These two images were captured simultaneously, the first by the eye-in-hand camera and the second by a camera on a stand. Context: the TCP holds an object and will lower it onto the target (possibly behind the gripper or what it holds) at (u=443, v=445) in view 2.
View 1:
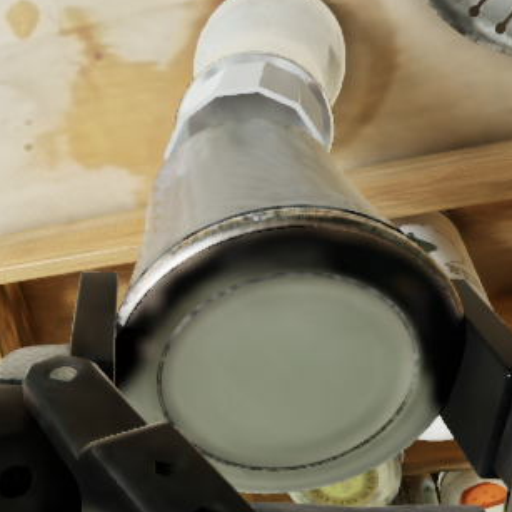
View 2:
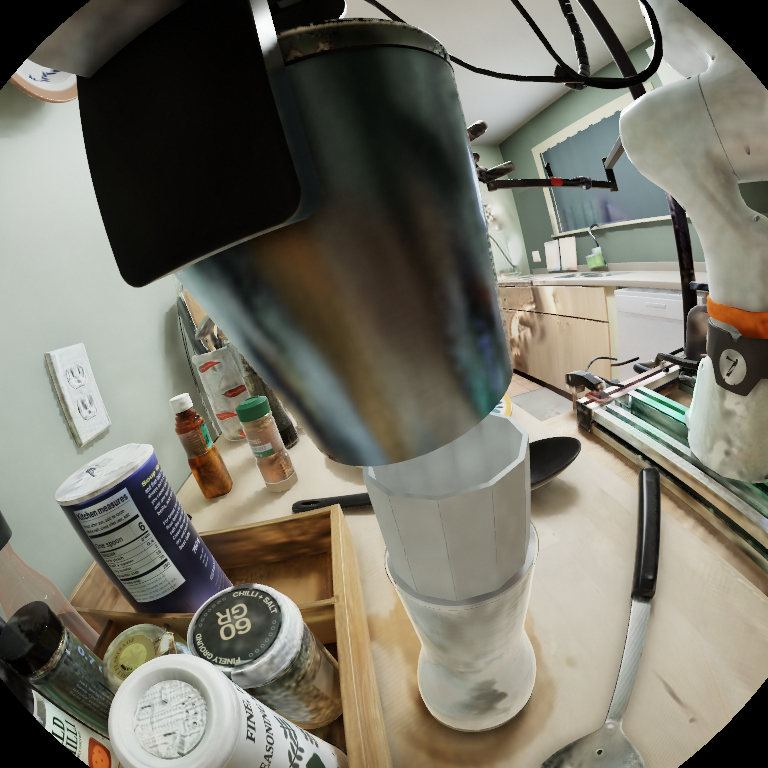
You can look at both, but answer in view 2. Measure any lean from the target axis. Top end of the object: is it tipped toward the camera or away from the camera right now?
toward

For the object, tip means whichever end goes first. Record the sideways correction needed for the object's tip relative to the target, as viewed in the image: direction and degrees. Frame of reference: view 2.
Left, 10°

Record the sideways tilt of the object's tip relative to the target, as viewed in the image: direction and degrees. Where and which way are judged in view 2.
Right, 10°

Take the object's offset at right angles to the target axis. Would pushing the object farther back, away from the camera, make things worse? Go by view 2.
No

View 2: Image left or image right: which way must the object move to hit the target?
Image right
